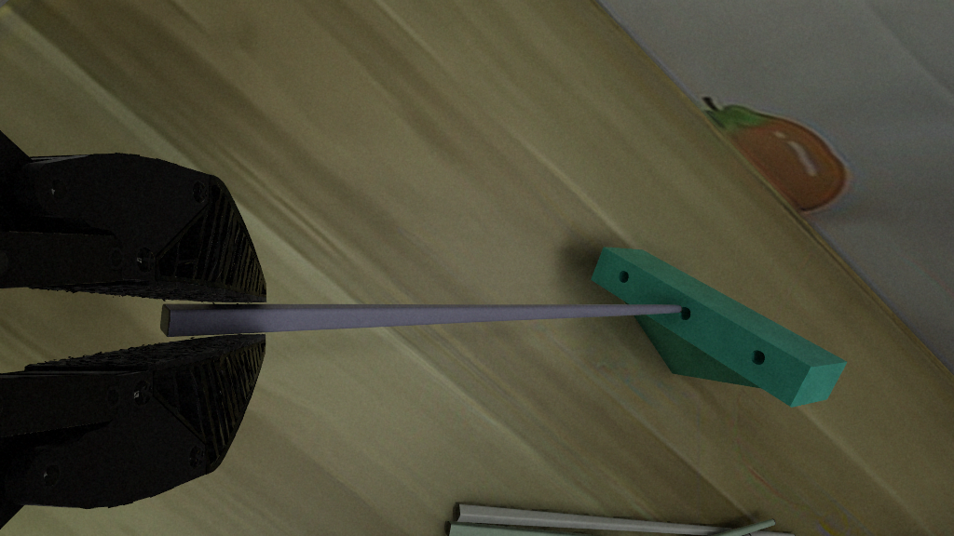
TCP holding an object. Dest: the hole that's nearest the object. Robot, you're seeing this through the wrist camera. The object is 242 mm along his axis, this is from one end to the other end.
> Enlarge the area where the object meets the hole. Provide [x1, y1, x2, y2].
[610, 260, 710, 360]
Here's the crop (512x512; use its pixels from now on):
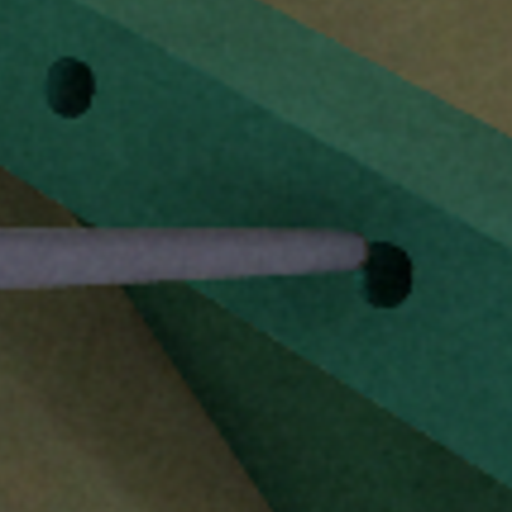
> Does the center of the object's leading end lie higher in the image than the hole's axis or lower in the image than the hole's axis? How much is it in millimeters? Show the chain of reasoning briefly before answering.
Leading end at [353, 250], hole at [383, 275]
Gap along the axis ≈ 2.3 mm
Pushed straight in, it lands at [366, 250]
Its miss has a component of 25.2 px up in the image
Scale that way ≈ 10.17 px/mm
Offset = 25.2 / 10.17 = 2.5 mm
Answer: higher, 2.5 mm
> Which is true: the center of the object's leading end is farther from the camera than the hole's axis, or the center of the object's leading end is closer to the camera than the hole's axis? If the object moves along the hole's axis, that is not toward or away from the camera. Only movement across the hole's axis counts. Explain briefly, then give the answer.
Leading end at [353, 250], hole at [383, 275]
Gap along the axis ≈ 2.3 mm
Pushed straight in, it lands at [366, 250]
Its miss has a component of 15.7 px farther from the camera
Scale that way ≈ 8.95 px/mm
Offset = 15.7 / 8.95 = 1.8 mm
Answer: farther
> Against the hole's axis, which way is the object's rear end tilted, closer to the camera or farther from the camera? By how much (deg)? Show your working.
Leading end at [353, 250]
50 mm back along its center line: [29, 257]
If it were straight, that would be at [27, 256]
The difference has a component of 2.6 px closer to the camera
At about 9.05 px/mm, that's 2.6 / 9.05 = 0.3 mm
Its rear end leans asin(0.3 / 50) = 0° that way
Answer: 0°
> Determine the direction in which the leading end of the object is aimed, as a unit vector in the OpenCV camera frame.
[0.76, 0.03, 0.64]
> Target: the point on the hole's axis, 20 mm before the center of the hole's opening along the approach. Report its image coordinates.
[261, 278]
